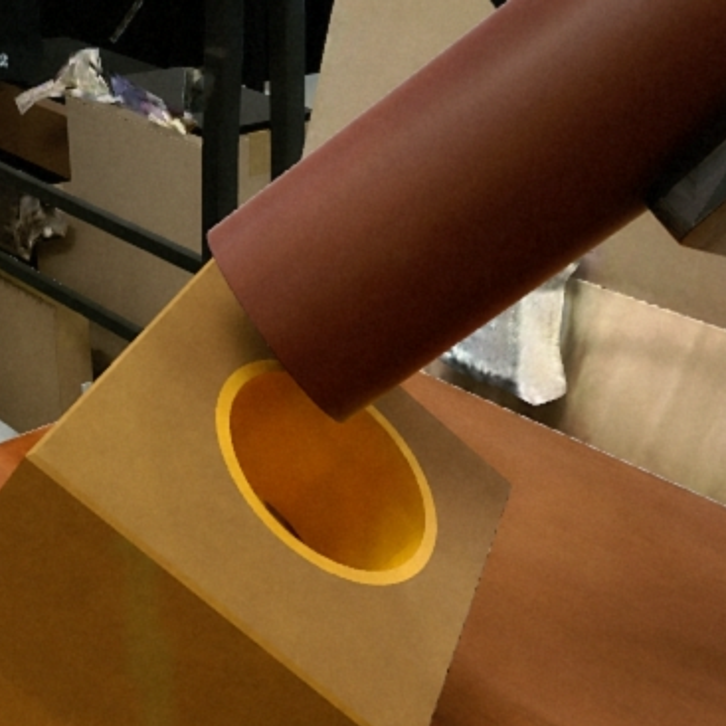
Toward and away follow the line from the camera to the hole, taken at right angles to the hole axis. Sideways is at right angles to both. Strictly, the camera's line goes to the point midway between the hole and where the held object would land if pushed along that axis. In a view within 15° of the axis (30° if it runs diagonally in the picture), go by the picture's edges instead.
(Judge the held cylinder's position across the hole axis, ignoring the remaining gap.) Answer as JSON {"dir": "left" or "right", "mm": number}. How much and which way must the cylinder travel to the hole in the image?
{"dir": "right", "mm": 16}

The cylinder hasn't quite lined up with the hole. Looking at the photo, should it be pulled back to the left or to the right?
It should be pulled back to the right.

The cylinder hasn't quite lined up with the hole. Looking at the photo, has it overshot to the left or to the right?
It has overshot to the left.

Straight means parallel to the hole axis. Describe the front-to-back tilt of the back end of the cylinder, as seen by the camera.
Leaning away from the camera

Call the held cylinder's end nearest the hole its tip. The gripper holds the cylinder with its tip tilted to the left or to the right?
The tip is tilted to the left.

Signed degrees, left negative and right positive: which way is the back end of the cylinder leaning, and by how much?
+11°

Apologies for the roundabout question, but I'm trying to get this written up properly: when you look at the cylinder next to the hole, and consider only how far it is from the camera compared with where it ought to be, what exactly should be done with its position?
Move it closer to the camera
